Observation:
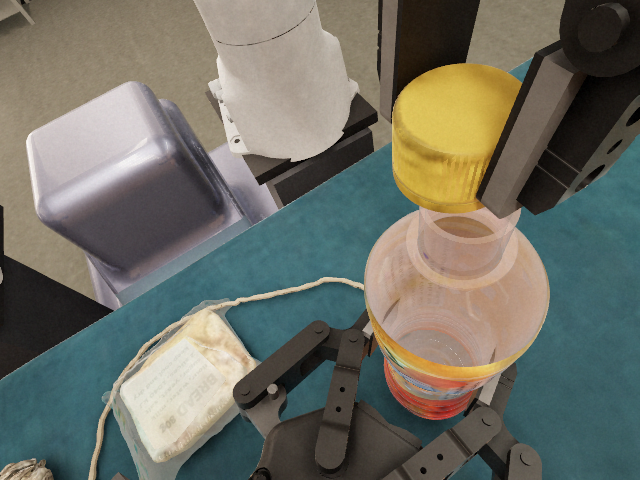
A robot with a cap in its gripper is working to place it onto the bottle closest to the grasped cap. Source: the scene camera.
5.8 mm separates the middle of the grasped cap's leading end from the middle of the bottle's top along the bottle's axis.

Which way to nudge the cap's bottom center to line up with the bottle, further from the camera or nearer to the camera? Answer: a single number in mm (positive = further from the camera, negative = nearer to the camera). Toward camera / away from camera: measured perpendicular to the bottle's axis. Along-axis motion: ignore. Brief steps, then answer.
Bottom at (451, 165), bottle at (468, 202)
Gap along the axis ≈ 5.8 mm
Pushed straight on, it lands at (448, 179)
Its miss has a component of 20.7 px further from the camera
Scale that way ≈ 2.94 px/mm
Offset = 20.7 / 2.94 = 7.0 mm
Final answer: -7.0
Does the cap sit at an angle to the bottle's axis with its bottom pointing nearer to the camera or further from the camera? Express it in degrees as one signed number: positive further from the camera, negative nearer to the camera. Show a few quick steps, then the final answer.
Bottom at (451, 165)
20 mm back along its center line: (461, 105)
If it were straight, that would be at (460, 104)
The difference has a component of 1.3 px nearer to the camera
At about 3.2 px/mm, that's 1.3 / 3.2 = 0.4 mm
Its back end leans asin(0.4 / 20) = 1° that way, so its bottom points further from the camera
Final answer: 1
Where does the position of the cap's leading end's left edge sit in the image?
(394, 158)
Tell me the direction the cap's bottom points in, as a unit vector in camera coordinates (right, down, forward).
[0.19, 0.48, 0.85]
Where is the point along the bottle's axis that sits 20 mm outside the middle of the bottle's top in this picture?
(481, 149)
